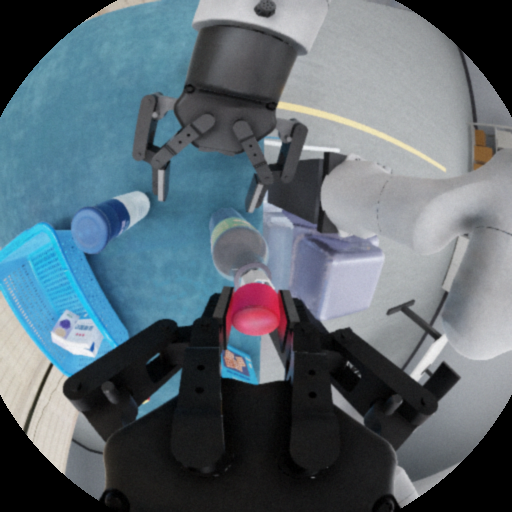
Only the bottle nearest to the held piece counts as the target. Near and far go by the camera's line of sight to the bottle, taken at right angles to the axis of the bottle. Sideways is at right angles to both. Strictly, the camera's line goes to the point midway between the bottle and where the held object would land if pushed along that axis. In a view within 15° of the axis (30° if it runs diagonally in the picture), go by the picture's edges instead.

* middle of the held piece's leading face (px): (255, 300)
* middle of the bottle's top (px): (259, 292)
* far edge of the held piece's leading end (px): (262, 314)
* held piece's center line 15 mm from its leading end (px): (255, 317)
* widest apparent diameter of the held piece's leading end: 45 px
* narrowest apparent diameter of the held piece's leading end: 32 px
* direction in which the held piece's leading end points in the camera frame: [0.01, -0.53, 0.85]
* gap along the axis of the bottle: 17.7 mm
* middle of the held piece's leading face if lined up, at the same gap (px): (266, 306)
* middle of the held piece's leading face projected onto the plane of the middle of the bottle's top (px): (249, 286)

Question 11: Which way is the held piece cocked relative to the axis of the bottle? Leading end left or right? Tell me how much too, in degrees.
right, 17.0 deg

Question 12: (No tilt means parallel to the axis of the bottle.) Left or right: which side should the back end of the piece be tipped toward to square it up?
Right

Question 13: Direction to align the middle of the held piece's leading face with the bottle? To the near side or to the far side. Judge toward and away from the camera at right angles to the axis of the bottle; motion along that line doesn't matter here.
far side

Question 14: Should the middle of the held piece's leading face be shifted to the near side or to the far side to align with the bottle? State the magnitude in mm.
far side, 8.9 mm

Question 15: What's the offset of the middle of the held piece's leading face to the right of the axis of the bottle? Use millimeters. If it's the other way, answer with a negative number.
-4.6

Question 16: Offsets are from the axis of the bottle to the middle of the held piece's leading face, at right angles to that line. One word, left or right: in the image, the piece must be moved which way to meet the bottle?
right
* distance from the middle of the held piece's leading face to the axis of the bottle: 10.0 mm
